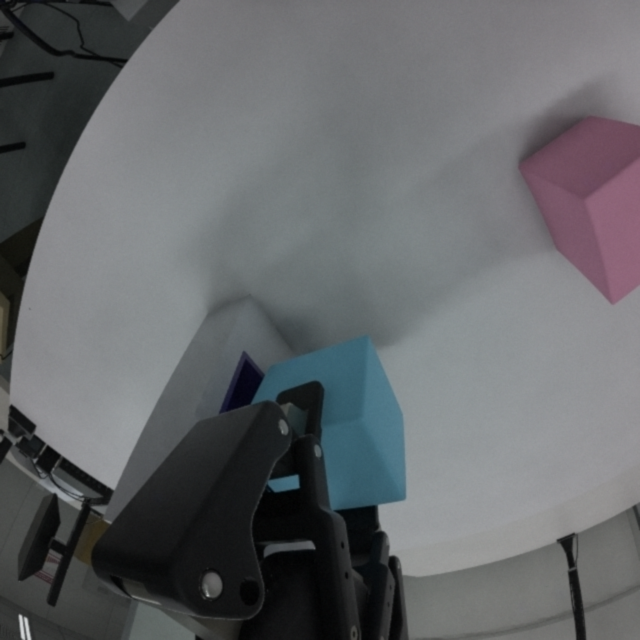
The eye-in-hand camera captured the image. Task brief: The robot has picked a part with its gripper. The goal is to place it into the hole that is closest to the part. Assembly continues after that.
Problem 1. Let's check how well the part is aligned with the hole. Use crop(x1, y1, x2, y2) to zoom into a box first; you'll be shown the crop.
crop(100, 220, 440, 560)
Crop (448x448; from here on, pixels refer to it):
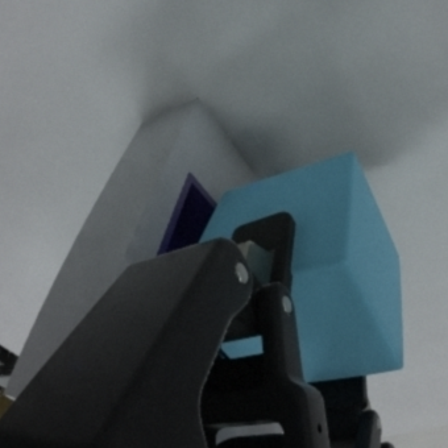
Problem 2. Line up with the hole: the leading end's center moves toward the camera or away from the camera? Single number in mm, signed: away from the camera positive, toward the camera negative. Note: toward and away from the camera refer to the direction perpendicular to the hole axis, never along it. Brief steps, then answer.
Leading end at (238, 288), hole at (217, 285)
Gap along the axis ≈ 4.7 mm
Pushed straight in, it lands at (229, 290)
Its miss has a component of 11.0 px away from the camera
Scale that way ≈ 1.39 px/mm
Offset = 11.0 / 1.39 = 7.9 mm
Answer: -7.9
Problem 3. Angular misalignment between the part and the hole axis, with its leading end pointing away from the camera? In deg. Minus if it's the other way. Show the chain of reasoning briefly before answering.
If it were straight, the part would be seen about 57° from end-on
It's seen about 58° from end-on
Its rear end leans 58 - 57 = 1° away from the camera, so its leading end points toward the camera
Answer: -1
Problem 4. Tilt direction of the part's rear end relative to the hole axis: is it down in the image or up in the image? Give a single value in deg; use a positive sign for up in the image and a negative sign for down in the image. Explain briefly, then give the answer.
Leading end at (238, 288)
50 mm back along its center line: (354, 264)
If it were straight, that would be at (353, 265)
The difference has a component of 0.7 px up in the image
At about 2.7 px/mm, that's 0.7 / 2.7 = 0.3 mm
Its rear end leans asin(0.3 / 50) = 0° that way
Answer: 0
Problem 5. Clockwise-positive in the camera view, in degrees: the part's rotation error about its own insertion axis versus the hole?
11°
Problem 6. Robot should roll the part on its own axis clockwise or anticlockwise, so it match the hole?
anticlockwise
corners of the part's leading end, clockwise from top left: (223, 190), (283, 283), (257, 387), (171, 294)
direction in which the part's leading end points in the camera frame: [-0.89, 0.32, 0.33]
